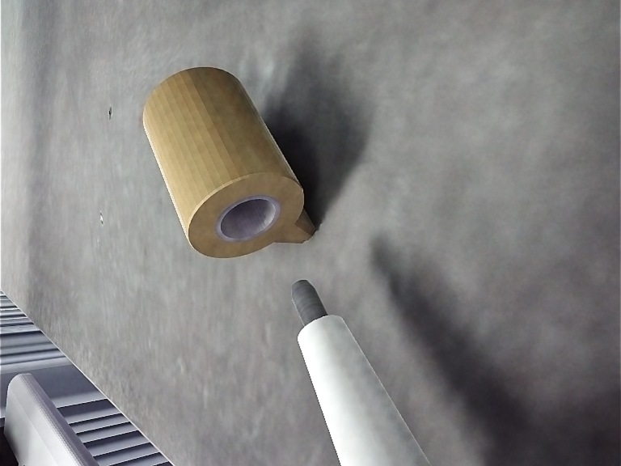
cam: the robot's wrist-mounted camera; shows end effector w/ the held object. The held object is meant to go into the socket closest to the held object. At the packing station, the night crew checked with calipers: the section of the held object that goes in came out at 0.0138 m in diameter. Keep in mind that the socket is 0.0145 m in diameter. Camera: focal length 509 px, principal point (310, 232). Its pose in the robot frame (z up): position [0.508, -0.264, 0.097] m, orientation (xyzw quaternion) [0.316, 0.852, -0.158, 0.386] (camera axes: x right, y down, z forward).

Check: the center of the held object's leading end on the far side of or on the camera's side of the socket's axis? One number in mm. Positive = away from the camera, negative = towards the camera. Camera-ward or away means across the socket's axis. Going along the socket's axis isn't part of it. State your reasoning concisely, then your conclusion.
Leading end at (299, 285), socket at (248, 219)
Gap along the axis ≈ 20.2 mm
Pushed straight in, it lands at (267, 221)
Its miss has a component of 10.6 px away from the camera
Scale that way ≈ 2.25 px/mm
Offset = 10.6 / 2.25 = 4.7 mm
Final answer: 4.7
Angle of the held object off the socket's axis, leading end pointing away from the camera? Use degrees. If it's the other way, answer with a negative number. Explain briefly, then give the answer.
Leading end at (299, 285)
30 mm back along its center line: (352, 398)
If it were straight, that would be at (358, 401)
The difference has a component of 3.6 px towards the camera
At about 1.12 px/mm, that's 3.6 / 1.12 = 3.2 mm
Its tail end leans asin(3.2 / 30) = 6° that way, so its leading end points away from the camera
Final answer: 6
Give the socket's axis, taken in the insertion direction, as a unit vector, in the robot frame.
[0.00, -1.00, 0.00]
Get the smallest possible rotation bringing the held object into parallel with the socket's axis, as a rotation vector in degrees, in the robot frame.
[-5, 0, -3]
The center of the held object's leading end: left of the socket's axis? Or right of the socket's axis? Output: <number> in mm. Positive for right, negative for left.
4.1
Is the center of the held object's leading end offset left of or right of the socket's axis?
Right
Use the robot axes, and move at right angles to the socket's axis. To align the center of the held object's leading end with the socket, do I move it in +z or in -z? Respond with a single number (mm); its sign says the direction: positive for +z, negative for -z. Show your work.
Move right ≈ -4.1 mm, along [-0.70, 0.00, -0.72]
Move away from the camera ≈ -4.7 mm, along [0.72, 0.00, -0.70]
z: -4.1 × -0.72 + -4.7 × -0.7 = 6.2 mm
Final answer: 6.2
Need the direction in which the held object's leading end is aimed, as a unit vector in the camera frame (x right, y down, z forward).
[-0.37, -0.71, 0.60]
